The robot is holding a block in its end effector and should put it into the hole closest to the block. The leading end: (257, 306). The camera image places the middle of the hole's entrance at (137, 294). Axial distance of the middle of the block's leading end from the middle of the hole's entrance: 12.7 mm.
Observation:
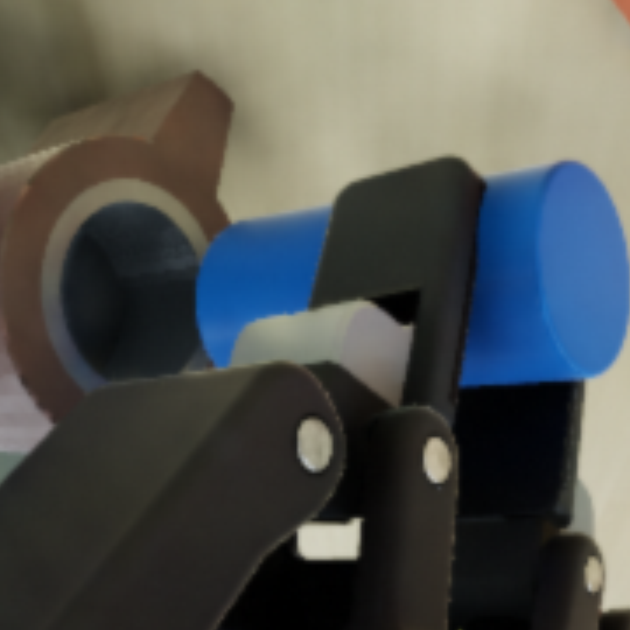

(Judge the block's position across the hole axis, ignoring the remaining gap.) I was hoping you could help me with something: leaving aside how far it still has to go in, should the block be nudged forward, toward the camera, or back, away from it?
forward
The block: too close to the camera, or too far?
Too far
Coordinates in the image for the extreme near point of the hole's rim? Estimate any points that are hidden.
(61, 302)
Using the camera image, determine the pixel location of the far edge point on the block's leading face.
(314, 298)
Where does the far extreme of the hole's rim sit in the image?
(205, 287)
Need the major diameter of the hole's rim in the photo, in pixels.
189 px
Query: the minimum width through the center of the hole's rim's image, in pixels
144 px
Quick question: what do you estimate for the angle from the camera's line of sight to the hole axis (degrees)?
40 deg
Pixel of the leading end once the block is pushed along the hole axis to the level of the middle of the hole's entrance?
(205, 312)
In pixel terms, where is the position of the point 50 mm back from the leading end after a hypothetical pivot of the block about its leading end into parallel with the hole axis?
(521, 275)
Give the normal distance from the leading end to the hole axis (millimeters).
16 mm
